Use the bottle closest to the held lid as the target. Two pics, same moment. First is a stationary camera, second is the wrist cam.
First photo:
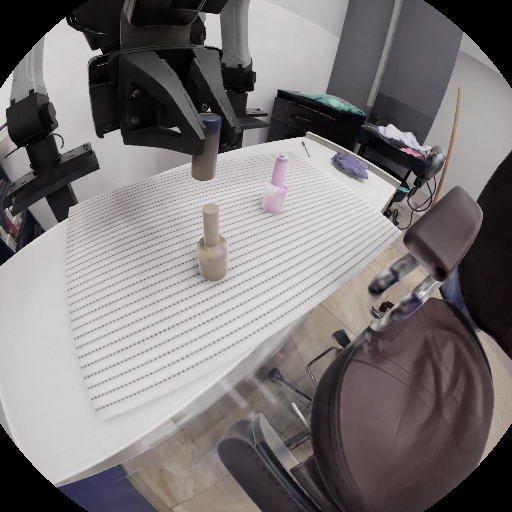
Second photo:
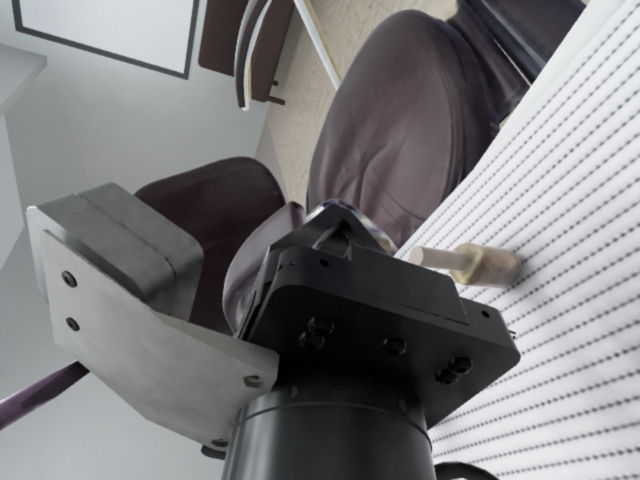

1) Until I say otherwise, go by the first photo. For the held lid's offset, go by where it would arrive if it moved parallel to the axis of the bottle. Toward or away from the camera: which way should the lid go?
Toward the camera
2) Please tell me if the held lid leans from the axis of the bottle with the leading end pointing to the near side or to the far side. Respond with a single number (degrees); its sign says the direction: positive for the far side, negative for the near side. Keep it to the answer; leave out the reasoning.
+6
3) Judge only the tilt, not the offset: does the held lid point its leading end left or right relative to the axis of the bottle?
Left
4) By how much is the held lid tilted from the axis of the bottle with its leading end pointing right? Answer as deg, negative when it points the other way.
-4
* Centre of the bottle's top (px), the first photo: (210,208)
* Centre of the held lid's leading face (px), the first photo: (203,174)
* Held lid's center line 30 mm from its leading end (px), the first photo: (207,130)
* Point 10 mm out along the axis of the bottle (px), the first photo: (210,196)
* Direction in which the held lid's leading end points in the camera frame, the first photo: [-0.21, 0.55, 0.81]
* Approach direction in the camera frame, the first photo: [-0.13, 0.63, 0.76]
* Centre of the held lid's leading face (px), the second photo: (383,252)
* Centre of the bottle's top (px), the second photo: (416,256)
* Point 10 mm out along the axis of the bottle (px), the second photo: (402,254)
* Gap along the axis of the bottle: 25.7 mm
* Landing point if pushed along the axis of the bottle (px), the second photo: (421,257)
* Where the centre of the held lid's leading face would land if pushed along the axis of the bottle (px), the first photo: (204,207)
